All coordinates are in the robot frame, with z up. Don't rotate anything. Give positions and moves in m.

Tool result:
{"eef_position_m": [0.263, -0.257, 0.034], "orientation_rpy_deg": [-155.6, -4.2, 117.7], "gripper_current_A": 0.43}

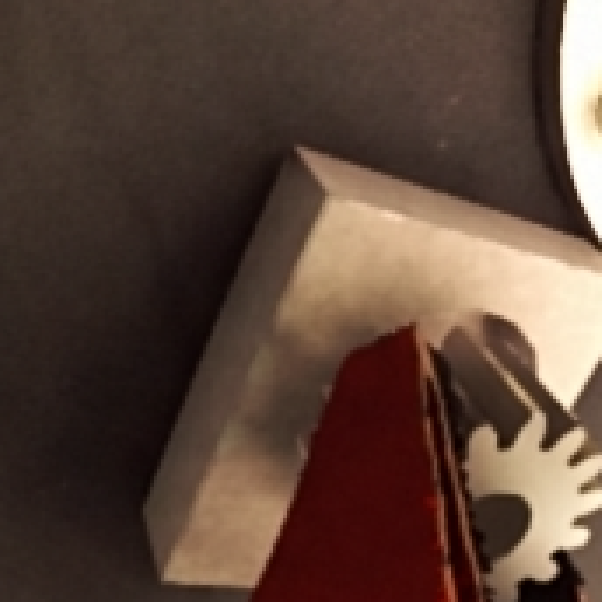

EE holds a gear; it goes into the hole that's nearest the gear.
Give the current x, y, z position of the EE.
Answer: [0.263, -0.257, 0.034]
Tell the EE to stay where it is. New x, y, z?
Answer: [0.263, -0.257, 0.034]
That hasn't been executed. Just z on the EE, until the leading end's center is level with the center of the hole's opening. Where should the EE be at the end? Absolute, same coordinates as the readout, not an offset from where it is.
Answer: [0.263, -0.257, 0.027]
